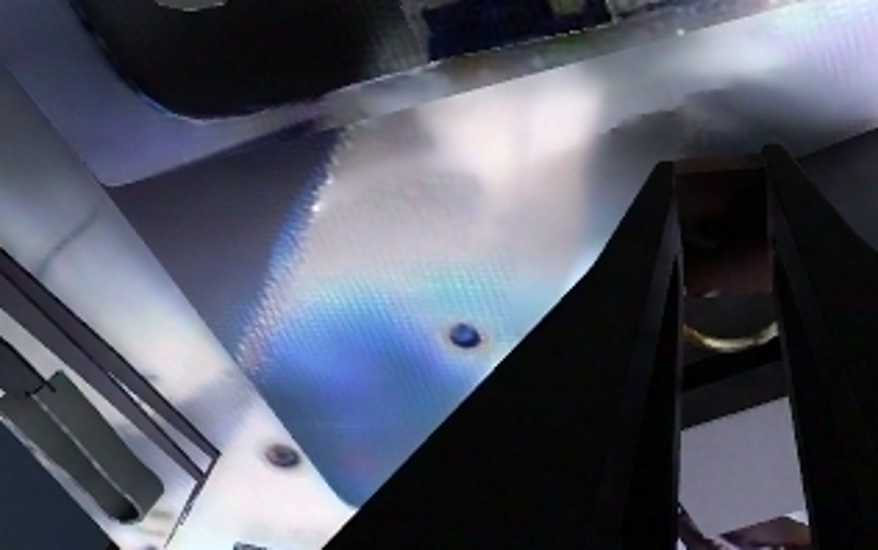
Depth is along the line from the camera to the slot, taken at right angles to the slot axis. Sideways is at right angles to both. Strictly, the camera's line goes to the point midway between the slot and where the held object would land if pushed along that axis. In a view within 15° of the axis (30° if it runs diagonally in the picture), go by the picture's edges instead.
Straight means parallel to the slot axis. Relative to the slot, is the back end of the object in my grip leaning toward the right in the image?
Yes
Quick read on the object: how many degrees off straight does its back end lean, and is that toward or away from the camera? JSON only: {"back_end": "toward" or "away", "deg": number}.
{"back_end": "toward", "deg": 15}
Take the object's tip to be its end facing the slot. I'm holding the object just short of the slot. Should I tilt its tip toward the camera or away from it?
Toward the camera.
